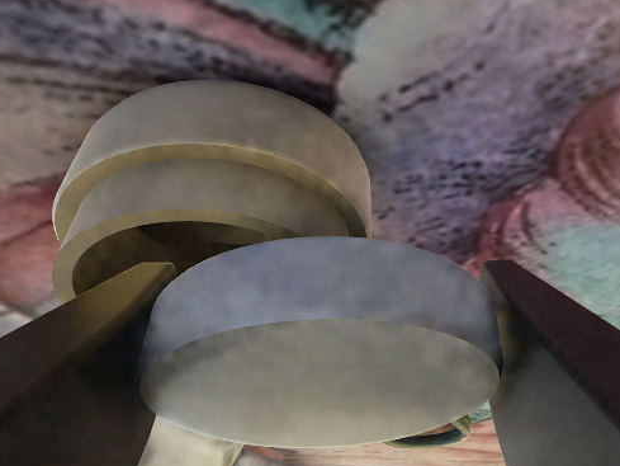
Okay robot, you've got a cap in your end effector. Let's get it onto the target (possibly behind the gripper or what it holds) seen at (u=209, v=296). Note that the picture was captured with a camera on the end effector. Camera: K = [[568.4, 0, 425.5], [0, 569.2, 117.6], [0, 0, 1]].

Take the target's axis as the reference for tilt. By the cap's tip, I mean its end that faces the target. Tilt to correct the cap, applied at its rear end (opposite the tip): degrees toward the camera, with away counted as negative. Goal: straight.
3°
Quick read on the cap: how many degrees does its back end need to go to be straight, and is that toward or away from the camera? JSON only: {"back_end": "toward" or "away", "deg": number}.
{"back_end": "toward", "deg": 3}
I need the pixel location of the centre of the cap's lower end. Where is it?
[330, 324]
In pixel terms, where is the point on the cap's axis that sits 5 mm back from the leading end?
[328, 367]
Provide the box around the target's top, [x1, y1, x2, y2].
[51, 209, 348, 359]
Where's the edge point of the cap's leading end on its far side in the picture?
[312, 384]
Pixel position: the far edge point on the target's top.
[209, 359]
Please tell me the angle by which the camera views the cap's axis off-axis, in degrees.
66°
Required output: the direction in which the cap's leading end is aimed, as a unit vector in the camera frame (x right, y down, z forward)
[-0.07, -0.72, 0.69]
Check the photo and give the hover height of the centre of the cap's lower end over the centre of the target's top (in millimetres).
3.6 mm
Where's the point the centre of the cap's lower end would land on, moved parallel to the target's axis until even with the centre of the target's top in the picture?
[331, 296]
